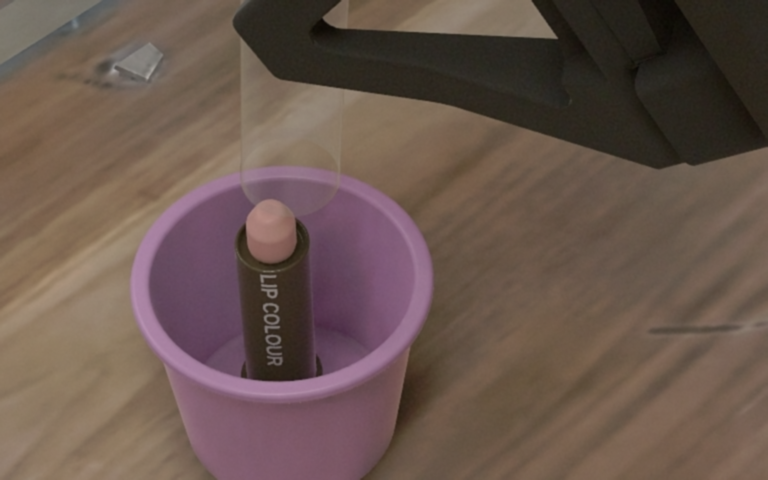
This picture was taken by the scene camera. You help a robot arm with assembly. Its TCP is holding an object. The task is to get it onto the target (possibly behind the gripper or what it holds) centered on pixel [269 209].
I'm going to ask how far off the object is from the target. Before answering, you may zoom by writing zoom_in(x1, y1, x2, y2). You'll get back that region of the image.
zoom_in(200, 60, 430, 290)
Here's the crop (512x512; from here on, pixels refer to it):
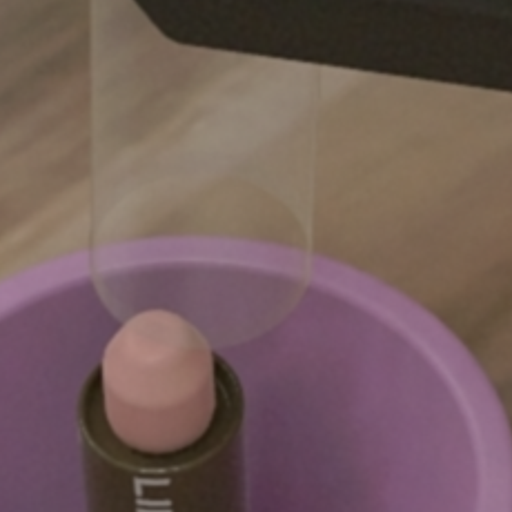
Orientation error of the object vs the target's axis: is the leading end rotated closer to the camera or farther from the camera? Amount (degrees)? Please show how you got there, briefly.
If it were straight, the object would be seen about 43° from end-on
It's seen about 42° from end-on
Its back end leans 43 - 42 = 1° closer to the camera, so its leading end points farther from the camera
Final answer: 1° farther
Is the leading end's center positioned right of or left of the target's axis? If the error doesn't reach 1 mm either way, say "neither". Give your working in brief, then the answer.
Leading end at (201, 260), target at (154, 332)
Gap along the axis ≈ 13.2 mm
Pushed straight on, it lands at (206, 361)
Its miss has a component of 50.3 px right
Scale that way ≈ 11.36 px/mm
Offset = 50.3 / 11.36 = 4.4 mm
Final answer: right
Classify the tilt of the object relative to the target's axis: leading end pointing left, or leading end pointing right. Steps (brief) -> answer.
Leading end at (201, 260)
20 mm back along its center line: (205, 98)
If it were straight, that would be at (191, 94)
The difference has a component of 13.4 px right
At about 12.19 px/mm, that's 13.4 / 12.19 = 1.1 mm
Its back end leans asin(1.1 / 20) = 3° that way, so its leading end points left
Final answer: left
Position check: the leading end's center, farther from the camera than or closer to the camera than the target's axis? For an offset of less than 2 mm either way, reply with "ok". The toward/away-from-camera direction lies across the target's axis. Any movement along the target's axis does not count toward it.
closer
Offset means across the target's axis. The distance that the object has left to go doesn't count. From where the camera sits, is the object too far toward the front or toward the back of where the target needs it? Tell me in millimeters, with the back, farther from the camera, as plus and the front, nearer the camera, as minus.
-3.9 mm
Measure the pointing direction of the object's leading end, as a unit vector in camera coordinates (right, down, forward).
[-0.05, 0.64, 0.77]
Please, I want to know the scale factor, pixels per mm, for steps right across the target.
11.3
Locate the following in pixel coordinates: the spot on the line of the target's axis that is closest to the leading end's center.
(147, 230)
